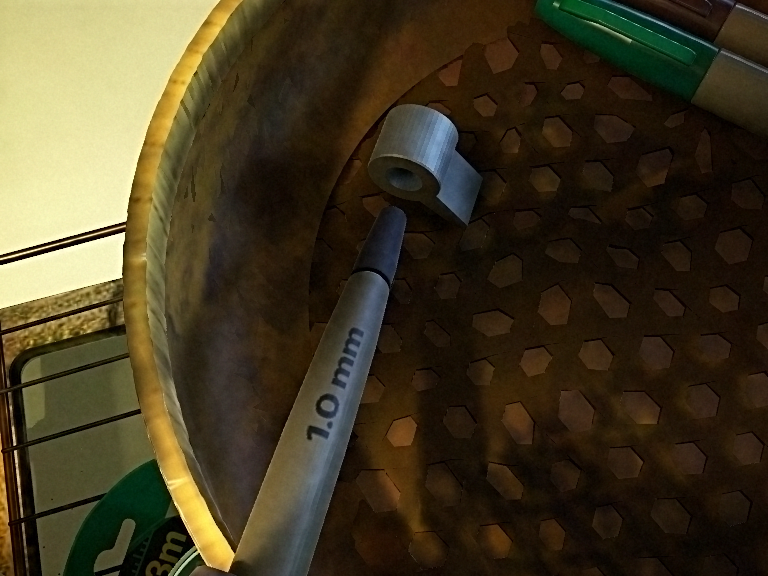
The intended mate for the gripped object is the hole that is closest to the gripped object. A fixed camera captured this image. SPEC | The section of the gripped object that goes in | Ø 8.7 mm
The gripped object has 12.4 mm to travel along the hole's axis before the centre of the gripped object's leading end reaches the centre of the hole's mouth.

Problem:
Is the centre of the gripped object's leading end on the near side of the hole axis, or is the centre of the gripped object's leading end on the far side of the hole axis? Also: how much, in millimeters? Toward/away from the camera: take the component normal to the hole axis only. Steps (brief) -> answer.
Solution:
Leading end at [392, 216], hole at [403, 179]
Gap along the axis ≈ 12.4 mm
Pushed straight in, it lands at [407, 175]
Its miss has a component of 4.8 px to the near side
Scale that way ≈ 2.04 px/mm
Offset = 4.8 / 2.04 = 2.4 mm
Answer: near side, 2.4 mm
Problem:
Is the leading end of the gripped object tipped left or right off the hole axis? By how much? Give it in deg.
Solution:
left, 1°
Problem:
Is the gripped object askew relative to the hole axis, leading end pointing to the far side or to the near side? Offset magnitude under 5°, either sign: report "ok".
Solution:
far side
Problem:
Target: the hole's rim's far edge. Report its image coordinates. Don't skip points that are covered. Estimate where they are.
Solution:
[400, 188]
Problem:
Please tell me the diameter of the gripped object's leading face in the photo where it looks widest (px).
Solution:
29 px
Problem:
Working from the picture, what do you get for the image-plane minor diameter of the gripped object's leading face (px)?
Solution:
22 px
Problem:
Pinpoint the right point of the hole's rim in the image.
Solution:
[422, 186]
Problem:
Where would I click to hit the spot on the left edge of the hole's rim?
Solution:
[385, 172]
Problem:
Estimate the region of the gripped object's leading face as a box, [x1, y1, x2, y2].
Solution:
[378, 205, 407, 227]
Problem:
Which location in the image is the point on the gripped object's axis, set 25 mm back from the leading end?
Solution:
[369, 285]
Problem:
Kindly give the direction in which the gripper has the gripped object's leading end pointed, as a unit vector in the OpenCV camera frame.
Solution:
[0.22, -0.68, 0.70]
